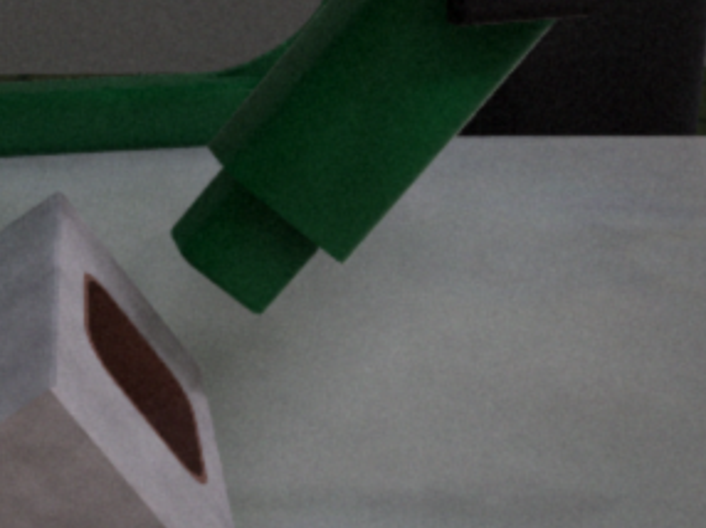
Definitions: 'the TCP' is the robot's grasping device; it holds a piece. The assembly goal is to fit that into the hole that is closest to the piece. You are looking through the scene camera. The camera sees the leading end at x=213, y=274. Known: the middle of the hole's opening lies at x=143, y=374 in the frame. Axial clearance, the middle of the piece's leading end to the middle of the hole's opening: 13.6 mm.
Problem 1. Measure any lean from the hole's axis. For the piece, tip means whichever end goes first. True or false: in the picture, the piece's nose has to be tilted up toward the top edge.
True
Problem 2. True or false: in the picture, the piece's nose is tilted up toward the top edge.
False
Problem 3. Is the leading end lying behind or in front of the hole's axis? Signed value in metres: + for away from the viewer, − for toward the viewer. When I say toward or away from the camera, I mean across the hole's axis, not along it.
0.0161
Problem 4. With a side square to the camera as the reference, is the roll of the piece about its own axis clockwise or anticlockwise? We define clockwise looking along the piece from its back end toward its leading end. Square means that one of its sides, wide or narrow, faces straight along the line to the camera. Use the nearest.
anticlockwise
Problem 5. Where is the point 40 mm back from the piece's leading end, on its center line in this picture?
x=388, y=68
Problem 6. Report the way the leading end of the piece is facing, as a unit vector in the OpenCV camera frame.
[-0.63, 0.77, 0.13]
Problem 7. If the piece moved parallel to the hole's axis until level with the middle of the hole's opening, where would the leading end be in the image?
x=139, y=323
